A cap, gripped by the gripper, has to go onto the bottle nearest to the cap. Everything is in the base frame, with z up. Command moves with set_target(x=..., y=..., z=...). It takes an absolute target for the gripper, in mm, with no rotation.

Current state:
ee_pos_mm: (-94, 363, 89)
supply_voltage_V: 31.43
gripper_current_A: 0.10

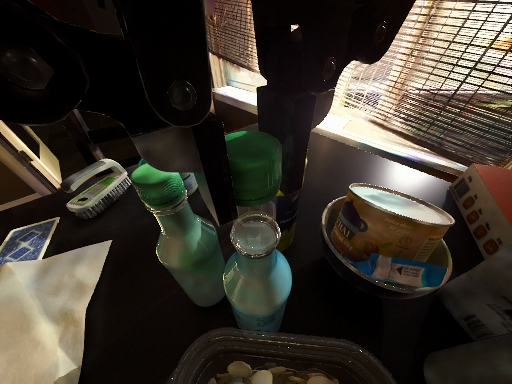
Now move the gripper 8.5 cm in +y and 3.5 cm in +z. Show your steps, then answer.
Now at (-94, 363, 89)
Move by (0, 85, 35)
x: -94 + 0 = -94
y: 363 + 85 = 448
z: 89 + 35 = 124
So: set_target(x=-94, y=448, z=124)
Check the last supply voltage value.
31.43 V
